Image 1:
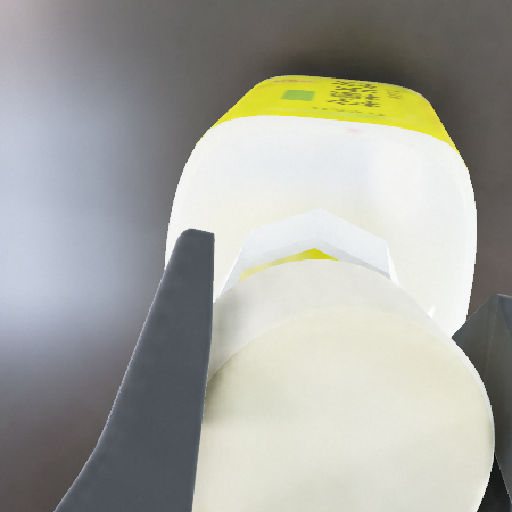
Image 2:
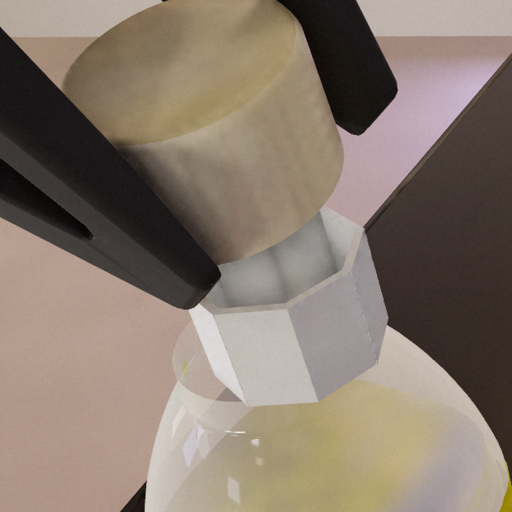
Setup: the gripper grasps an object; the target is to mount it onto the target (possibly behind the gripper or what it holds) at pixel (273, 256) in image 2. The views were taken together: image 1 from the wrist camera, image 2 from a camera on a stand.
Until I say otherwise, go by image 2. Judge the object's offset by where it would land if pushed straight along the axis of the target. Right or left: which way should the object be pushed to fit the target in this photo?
It should be pushed to the right.

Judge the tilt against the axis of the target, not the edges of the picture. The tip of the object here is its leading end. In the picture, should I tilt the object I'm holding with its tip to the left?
Yes

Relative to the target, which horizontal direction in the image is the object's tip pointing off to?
Right

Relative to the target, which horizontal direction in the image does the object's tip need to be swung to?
Left

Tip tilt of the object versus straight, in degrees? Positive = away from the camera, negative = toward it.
+10°

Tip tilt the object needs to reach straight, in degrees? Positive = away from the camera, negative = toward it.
-10°
